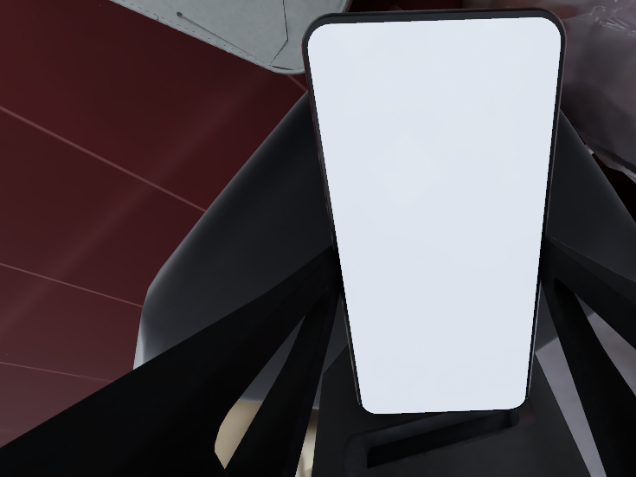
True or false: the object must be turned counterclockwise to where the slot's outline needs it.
True
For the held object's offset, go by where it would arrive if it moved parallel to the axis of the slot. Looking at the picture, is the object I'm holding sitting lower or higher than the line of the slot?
higher
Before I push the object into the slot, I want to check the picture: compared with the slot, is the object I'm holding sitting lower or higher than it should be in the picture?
higher
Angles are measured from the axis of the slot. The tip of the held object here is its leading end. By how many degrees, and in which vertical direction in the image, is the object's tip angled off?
12.8° down
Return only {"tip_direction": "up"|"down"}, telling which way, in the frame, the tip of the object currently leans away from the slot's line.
{"tip_direction": "down"}
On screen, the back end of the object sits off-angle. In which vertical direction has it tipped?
Up
